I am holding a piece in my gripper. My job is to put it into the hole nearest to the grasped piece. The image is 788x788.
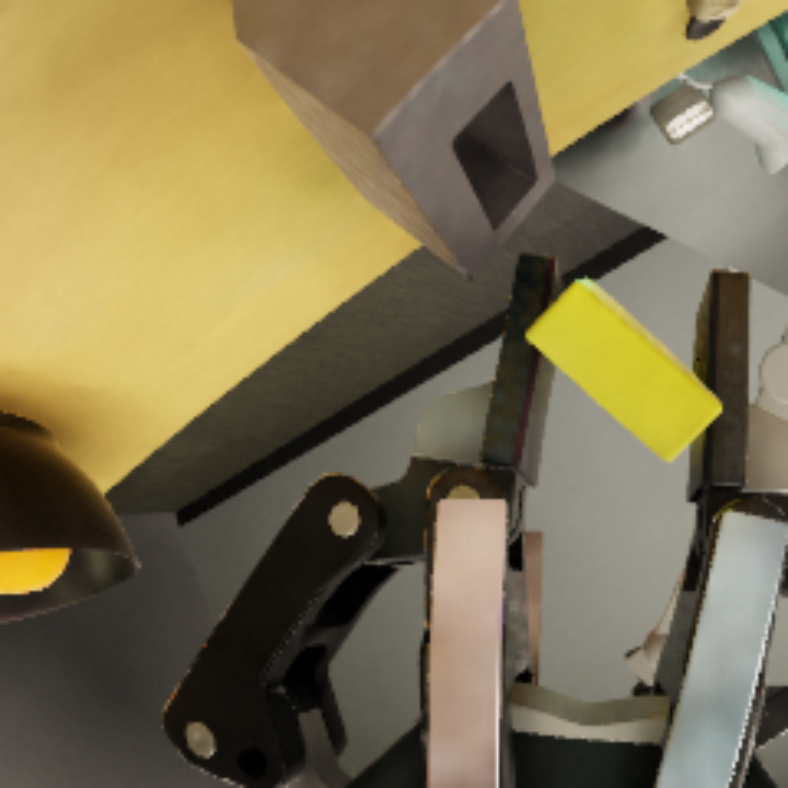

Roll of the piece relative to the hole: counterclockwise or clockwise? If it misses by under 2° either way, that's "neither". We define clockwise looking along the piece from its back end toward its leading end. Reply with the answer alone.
counterclockwise
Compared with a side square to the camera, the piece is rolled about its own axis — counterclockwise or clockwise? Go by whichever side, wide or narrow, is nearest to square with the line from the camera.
counterclockwise
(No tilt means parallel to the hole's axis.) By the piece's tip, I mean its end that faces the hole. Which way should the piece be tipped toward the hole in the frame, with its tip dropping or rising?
dropping
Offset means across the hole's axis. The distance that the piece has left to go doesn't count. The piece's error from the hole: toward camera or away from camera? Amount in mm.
Away from camera, 3.9 mm.
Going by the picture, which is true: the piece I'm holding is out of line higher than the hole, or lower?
lower
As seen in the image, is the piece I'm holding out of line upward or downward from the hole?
downward
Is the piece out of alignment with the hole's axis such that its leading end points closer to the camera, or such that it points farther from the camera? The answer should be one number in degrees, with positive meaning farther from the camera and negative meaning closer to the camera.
-8
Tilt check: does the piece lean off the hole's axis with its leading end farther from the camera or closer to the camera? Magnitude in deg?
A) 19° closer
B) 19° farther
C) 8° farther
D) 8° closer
D
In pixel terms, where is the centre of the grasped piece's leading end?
(560, 300)
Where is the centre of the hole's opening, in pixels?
(501, 163)
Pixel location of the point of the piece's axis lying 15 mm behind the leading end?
(626, 362)
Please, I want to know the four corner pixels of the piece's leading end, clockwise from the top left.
(574, 271), (591, 277), (550, 322), (518, 332)
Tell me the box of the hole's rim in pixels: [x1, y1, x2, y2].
[450, 75, 539, 233]
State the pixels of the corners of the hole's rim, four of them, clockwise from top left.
(511, 75), (539, 179), (494, 233), (450, 143)
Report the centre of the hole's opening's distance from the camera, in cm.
10.9 cm
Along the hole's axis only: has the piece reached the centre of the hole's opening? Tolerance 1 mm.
no
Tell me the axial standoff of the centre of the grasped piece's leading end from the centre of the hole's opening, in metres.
0.0211
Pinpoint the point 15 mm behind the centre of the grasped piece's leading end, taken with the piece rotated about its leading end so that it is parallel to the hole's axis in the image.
(634, 352)
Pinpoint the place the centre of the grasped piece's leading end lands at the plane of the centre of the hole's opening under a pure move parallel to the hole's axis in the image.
(465, 233)
